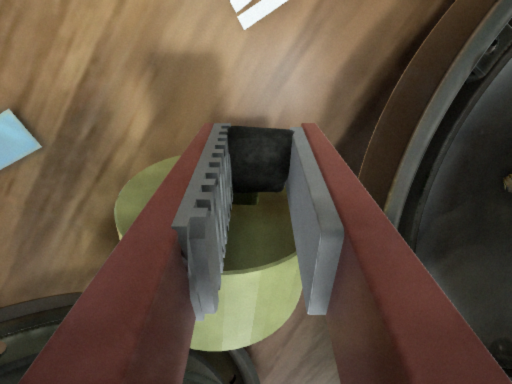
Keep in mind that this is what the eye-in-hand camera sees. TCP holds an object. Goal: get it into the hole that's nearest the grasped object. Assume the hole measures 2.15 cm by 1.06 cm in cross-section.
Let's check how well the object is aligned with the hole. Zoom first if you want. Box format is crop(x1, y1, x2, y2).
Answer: crop(120, 40, 370, 290)
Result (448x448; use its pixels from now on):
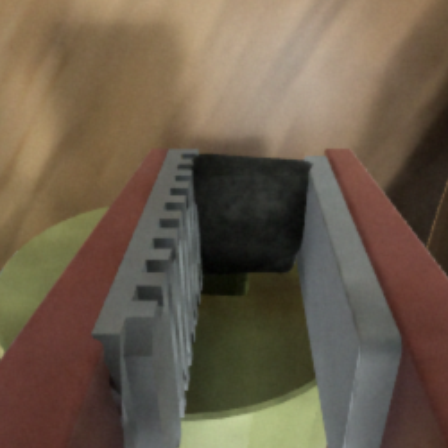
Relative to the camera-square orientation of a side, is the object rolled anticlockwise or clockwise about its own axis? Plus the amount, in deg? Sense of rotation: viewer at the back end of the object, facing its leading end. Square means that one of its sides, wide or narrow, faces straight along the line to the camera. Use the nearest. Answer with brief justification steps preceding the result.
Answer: Across its leading end, its midline runs from x=195, y=265 to x=291, y=269
Square to the camera, that would run from x=196, y=261 to x=291, y=274
So it's rolled about 6° anticlockwise
Final answer: 6° anticlockwise
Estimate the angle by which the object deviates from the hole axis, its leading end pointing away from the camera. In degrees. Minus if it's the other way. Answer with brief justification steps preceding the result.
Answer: If it were straight, the object would be seen about 57° from end-on
It's seen about 40° from end-on
Its back end leans 57 - 40 = 17° nearer to the camera, so its leading end points further from the camera
Final answer: 17
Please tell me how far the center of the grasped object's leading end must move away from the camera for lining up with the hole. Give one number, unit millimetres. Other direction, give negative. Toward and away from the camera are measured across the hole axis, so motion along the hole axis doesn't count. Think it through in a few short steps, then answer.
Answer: Leading end at x=243, y=267, hole at x=185, y=275
Gap along the axis ≈ 4.0 mm
Pushed straight in, it lands at x=241, y=287
Its miss has a component of 8.3 px nearer to the camera
Scale that way ≈ 3.36 px/mm
Offset = 8.3 / 3.36 = 2.5 mm
Final answer: 2.5
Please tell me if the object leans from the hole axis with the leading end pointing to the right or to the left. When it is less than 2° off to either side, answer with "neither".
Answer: neither
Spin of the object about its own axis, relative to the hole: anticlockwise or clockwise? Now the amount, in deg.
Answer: 0°
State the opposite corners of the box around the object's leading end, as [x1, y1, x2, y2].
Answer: [195, 255, 291, 280]
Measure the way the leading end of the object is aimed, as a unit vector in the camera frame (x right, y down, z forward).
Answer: [-0.08, 0.63, 0.78]
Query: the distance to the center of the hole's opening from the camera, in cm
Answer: 8.3 cm
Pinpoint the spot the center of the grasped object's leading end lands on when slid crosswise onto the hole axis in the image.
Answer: x=186, y=255
